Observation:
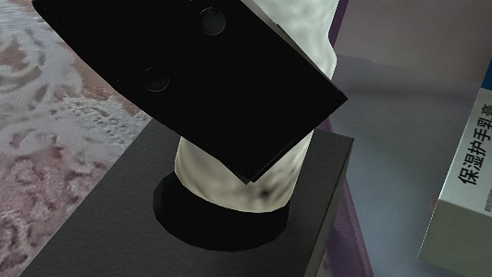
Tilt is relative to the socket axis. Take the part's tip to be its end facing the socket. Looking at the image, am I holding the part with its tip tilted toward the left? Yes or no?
Yes
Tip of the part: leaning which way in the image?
Left
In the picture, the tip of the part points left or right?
left
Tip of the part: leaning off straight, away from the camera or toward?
Toward
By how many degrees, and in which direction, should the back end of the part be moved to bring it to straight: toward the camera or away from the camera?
16°, toward the camera
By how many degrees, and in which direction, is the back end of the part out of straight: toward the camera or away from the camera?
16°, away from the camera
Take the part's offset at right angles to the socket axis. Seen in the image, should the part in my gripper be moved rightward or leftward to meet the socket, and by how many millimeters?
Leftward, 1.6 mm
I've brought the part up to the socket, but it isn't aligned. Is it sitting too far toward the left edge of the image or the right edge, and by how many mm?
The right edge, 1.6 mm
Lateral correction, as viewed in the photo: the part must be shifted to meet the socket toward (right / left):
Left
